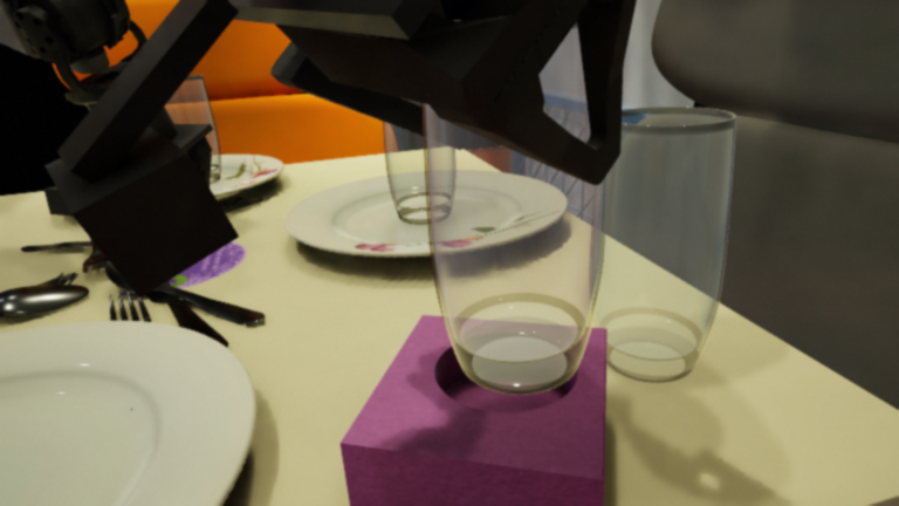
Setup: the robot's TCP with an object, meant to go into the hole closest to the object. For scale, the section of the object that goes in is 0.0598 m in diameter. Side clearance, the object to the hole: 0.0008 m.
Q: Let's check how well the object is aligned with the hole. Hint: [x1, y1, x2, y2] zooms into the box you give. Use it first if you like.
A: [300, 46, 760, 506]
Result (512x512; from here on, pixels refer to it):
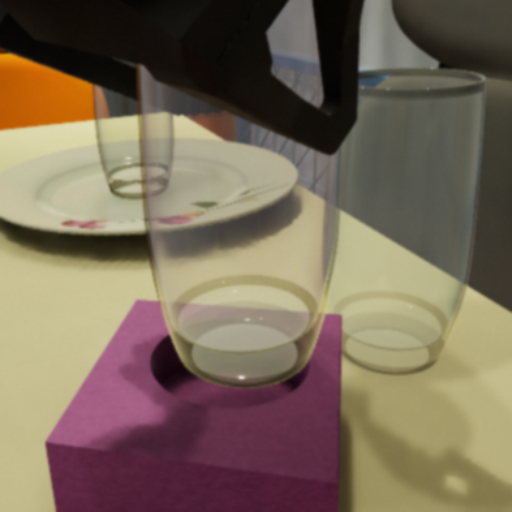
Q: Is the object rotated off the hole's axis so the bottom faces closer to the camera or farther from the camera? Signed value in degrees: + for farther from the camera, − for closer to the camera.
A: 1
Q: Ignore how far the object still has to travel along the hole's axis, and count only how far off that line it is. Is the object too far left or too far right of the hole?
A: right
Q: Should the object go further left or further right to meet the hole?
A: left
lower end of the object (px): (244, 351)
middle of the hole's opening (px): (228, 358)
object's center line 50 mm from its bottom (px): (240, 231)
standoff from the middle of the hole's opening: 3.9 mm
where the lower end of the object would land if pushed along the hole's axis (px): (244, 359)
